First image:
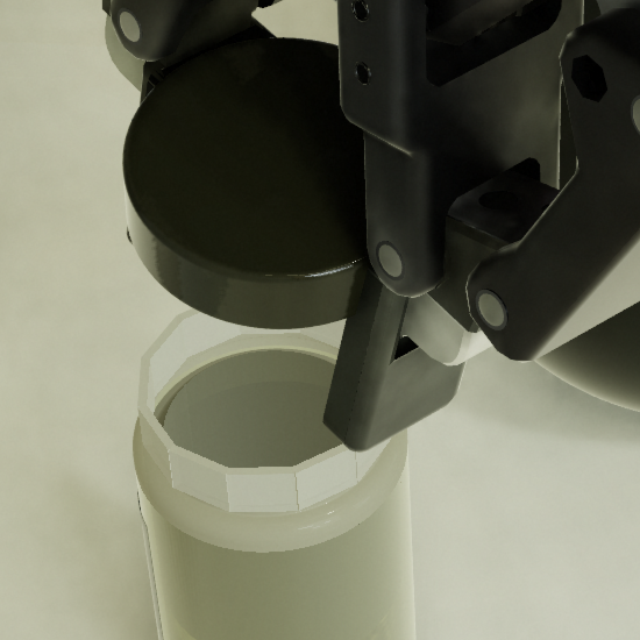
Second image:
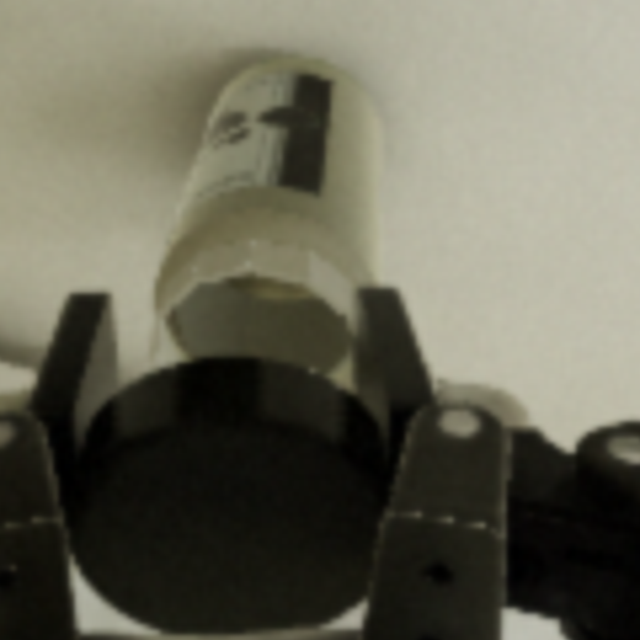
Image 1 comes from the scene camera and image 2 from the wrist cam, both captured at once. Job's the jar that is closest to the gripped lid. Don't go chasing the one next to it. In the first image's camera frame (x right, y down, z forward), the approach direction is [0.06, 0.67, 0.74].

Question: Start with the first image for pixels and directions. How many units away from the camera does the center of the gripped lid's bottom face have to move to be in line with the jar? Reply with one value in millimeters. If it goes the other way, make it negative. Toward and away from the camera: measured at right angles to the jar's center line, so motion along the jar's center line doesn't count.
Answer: -3.3
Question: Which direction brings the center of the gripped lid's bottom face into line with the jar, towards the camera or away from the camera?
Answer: towards
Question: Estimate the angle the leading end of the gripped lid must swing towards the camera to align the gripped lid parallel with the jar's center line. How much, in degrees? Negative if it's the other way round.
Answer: +7
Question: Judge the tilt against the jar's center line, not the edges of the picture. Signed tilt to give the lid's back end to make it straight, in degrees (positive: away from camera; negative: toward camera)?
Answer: +7°
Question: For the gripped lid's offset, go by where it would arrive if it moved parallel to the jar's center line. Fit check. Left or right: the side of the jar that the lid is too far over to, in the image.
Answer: Right
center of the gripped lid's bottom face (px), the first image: [282, 206]
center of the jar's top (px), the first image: [263, 379]
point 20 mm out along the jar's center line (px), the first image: [255, 286]
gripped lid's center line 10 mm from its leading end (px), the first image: [281, 160]
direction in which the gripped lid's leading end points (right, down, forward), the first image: [0.01, 0.58, 0.81]
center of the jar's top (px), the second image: [257, 359]
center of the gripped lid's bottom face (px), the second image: [234, 474]
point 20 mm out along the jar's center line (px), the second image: [243, 442]
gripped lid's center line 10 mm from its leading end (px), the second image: [233, 532]
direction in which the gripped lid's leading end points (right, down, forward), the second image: [0.00, -0.51, 0.86]
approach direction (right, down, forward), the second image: [0.12, -0.48, 0.87]
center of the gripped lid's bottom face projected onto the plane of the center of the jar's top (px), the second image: [258, 332]
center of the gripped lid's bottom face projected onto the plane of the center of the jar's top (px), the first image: [294, 360]
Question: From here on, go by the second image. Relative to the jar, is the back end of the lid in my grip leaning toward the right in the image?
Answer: Yes
